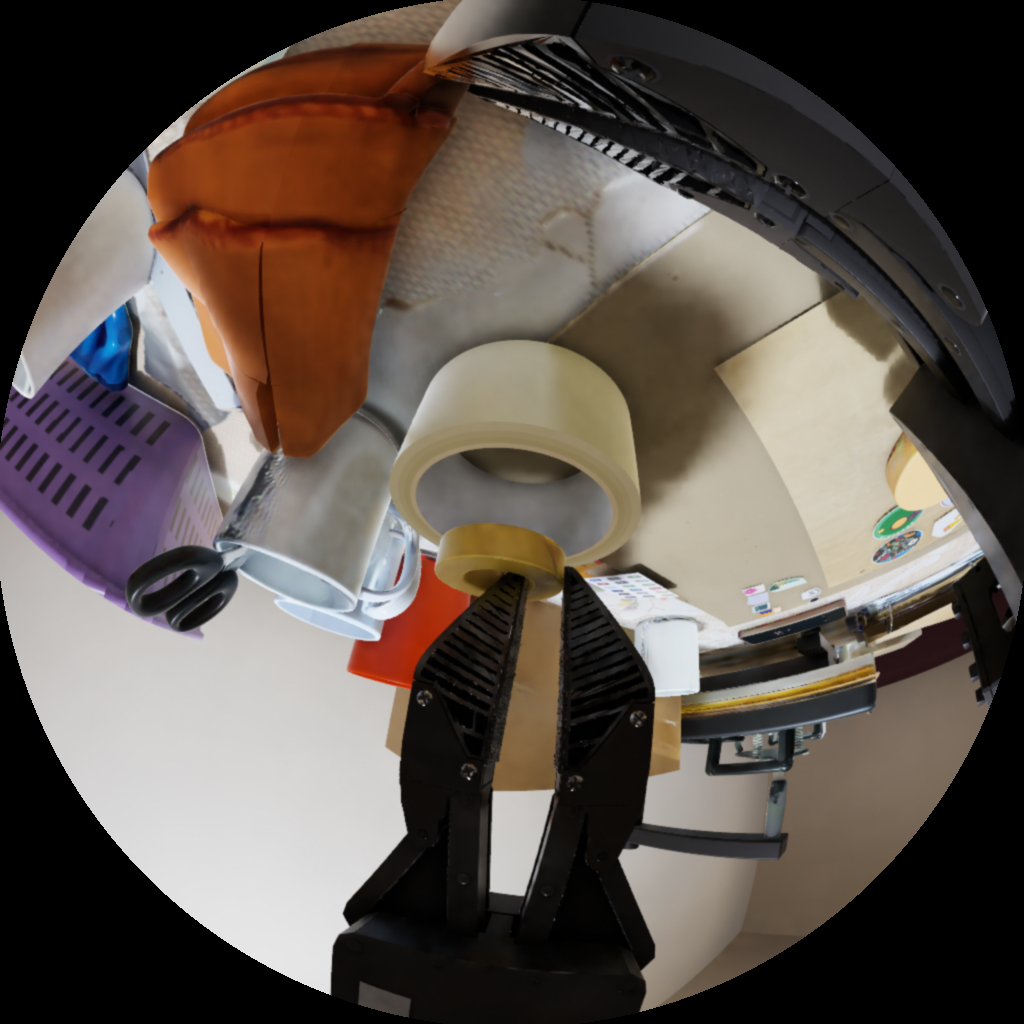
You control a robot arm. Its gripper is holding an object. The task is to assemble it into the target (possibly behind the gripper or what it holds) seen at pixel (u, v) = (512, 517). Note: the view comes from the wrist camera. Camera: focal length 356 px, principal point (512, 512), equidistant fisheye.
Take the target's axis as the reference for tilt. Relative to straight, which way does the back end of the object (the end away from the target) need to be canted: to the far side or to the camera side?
Camera side
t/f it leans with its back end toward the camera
false
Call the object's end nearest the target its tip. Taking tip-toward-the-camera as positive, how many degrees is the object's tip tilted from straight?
3 degrees
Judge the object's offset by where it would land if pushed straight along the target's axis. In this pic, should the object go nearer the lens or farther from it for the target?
Nearer
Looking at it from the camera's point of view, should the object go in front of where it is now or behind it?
front
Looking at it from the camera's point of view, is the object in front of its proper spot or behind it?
behind
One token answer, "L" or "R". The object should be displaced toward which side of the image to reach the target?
R
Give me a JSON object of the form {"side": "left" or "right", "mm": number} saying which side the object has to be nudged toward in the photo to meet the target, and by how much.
{"side": "right", "mm": 2}
